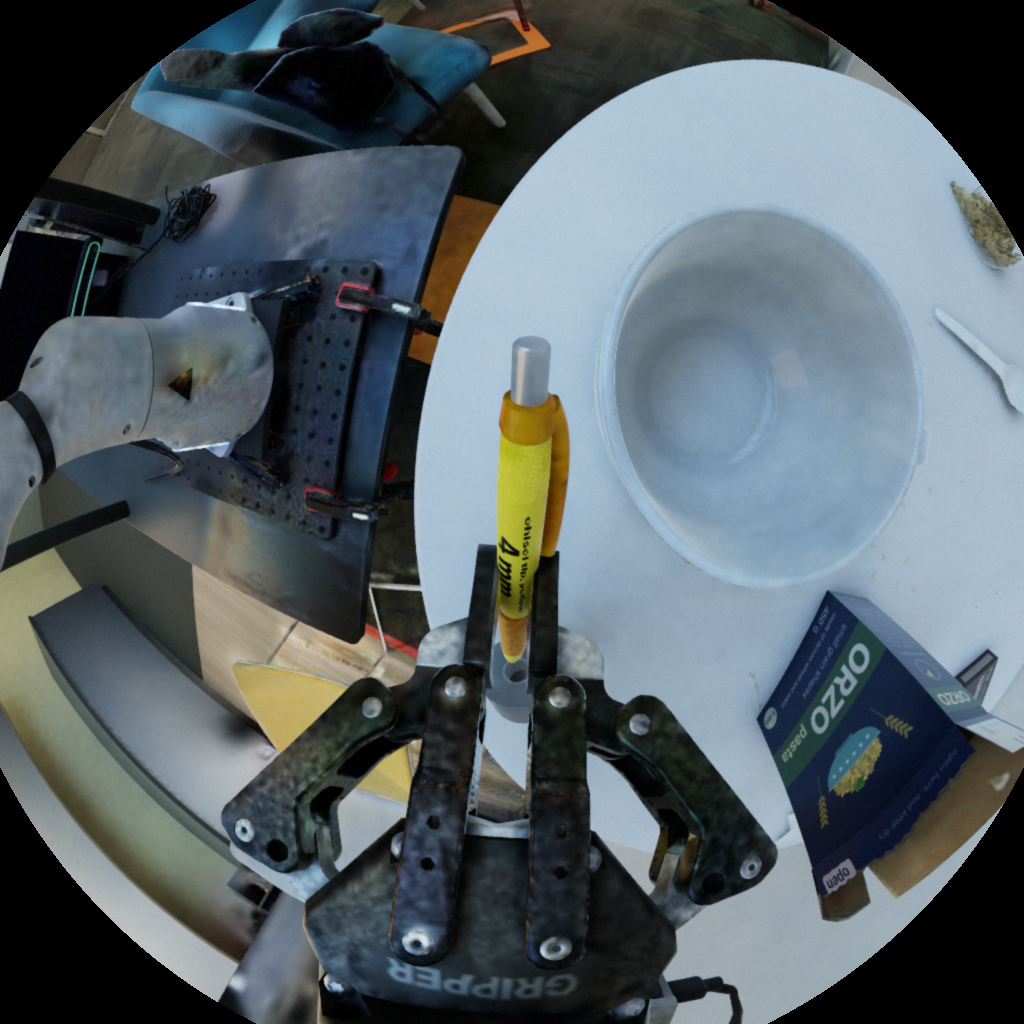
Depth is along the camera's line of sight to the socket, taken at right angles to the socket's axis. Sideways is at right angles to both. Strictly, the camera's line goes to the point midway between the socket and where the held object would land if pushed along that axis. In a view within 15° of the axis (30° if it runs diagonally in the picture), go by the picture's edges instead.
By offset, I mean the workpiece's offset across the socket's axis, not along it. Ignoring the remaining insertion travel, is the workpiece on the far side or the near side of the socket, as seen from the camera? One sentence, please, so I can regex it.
It is on the far side.
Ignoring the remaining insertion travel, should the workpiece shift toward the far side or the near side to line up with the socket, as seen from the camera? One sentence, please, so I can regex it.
It should shift toward the near side.
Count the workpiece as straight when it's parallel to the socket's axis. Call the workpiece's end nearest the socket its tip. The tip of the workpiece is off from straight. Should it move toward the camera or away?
toward
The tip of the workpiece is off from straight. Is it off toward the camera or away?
away
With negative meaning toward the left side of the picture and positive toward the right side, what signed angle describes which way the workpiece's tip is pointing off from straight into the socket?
-8.7°
